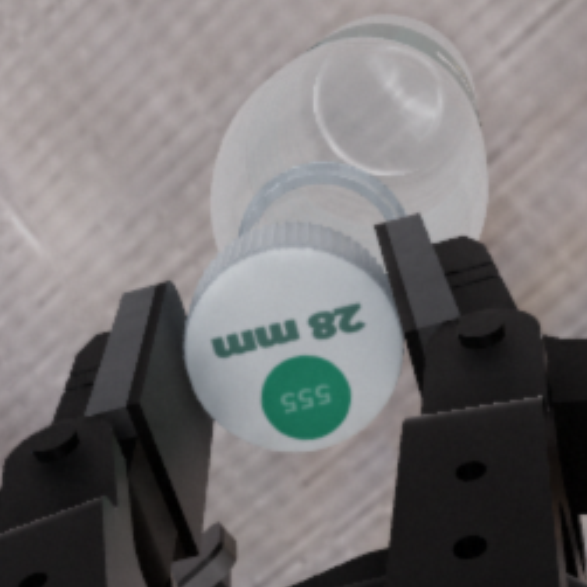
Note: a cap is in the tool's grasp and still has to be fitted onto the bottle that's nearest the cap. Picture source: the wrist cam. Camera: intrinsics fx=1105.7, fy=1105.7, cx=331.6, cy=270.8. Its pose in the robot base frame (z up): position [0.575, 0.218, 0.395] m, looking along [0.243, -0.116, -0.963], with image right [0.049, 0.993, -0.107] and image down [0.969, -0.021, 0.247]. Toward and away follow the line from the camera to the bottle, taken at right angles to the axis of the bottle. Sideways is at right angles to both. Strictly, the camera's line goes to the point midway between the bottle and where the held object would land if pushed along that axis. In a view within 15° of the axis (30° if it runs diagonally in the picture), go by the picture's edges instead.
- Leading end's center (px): (295, 322)
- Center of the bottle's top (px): (314, 275)
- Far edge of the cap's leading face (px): (252, 412)
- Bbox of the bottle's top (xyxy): [237, 198, 393, 351]
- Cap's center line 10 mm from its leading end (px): (293, 343)
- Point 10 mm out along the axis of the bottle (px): (307, 291)
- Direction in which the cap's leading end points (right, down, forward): [-0.01, -0.24, 0.97]
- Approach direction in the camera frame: [0.11, -0.25, 0.96]
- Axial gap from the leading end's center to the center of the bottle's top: 20.7 mm
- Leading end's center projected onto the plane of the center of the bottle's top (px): (312, 286)
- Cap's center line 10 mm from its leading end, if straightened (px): (285, 343)
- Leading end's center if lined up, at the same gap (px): (297, 311)
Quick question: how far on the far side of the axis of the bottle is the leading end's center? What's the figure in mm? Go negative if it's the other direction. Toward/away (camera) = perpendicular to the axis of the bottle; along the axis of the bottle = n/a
1.8
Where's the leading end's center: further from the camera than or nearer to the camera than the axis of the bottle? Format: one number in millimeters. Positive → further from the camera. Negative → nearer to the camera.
1.8
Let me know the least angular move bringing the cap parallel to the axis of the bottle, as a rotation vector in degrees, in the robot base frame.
[7, 0, 0]
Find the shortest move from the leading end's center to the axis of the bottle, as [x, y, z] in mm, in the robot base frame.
[-1.8, 0.5, 0.0]
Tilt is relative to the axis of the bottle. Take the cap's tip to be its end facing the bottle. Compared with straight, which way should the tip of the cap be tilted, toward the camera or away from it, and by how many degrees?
Toward the camera, 3.1°
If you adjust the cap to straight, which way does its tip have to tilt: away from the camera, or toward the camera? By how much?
Toward the camera, 3.1 degrees
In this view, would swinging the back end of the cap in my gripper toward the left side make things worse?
No
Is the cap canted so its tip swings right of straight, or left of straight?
Left
